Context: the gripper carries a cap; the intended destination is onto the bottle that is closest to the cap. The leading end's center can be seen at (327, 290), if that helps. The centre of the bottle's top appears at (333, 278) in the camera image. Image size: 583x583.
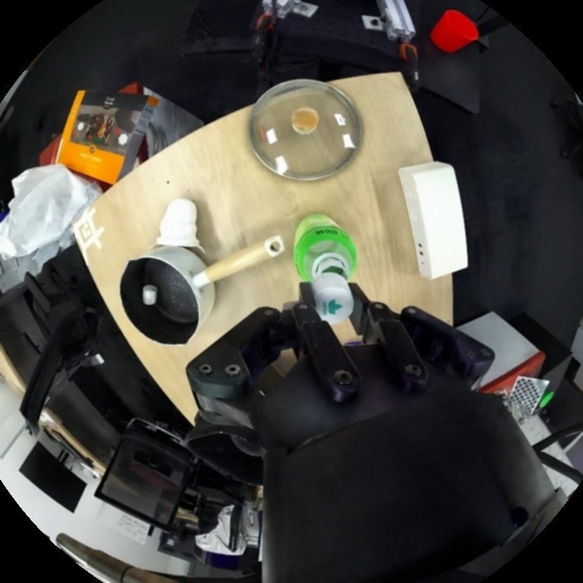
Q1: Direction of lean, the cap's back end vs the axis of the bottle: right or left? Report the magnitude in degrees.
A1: Right, 1°
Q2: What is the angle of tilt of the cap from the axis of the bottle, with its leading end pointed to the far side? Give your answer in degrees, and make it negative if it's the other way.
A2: -9
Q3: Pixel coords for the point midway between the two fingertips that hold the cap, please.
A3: (327, 294)
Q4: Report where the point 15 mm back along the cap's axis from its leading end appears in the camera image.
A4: (331, 302)
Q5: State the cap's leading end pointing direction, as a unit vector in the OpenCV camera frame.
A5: [-0.01, -0.52, 0.85]
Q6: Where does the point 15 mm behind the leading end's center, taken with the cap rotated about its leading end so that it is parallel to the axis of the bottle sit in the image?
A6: (330, 299)
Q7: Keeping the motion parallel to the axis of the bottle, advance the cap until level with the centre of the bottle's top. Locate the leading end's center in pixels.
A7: (325, 281)
